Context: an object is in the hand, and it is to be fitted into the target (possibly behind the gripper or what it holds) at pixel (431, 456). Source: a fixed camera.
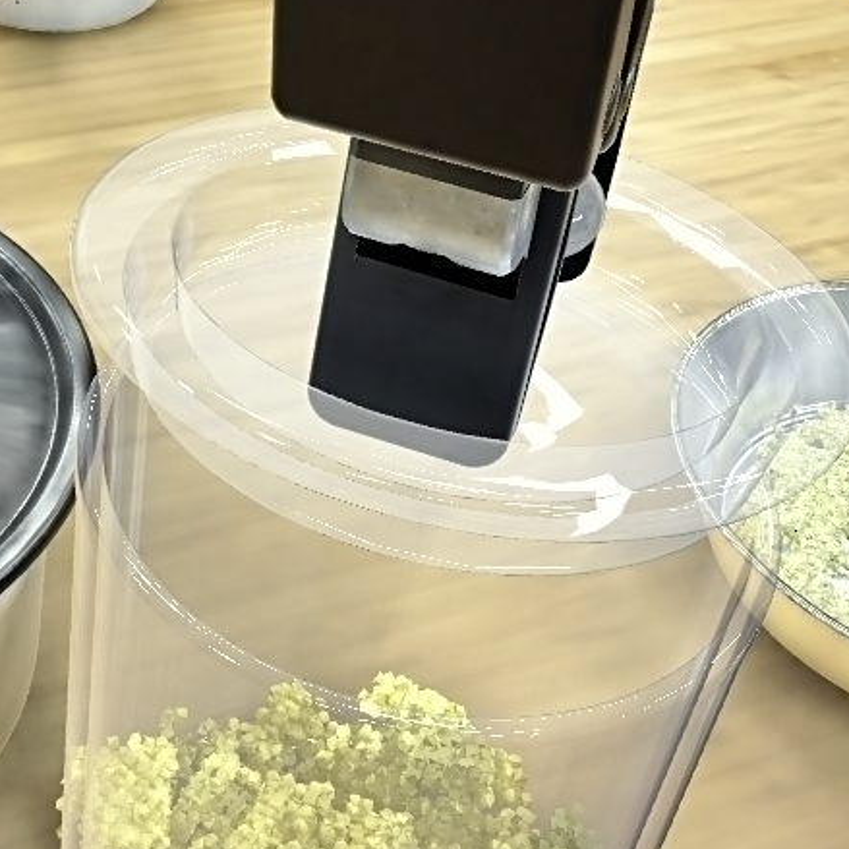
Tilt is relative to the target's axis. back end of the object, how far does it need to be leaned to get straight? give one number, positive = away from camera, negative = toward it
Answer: -7°
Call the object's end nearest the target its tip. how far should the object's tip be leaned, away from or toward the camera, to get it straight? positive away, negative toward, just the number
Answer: +7°
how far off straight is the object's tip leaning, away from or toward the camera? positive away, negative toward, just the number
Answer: -7°
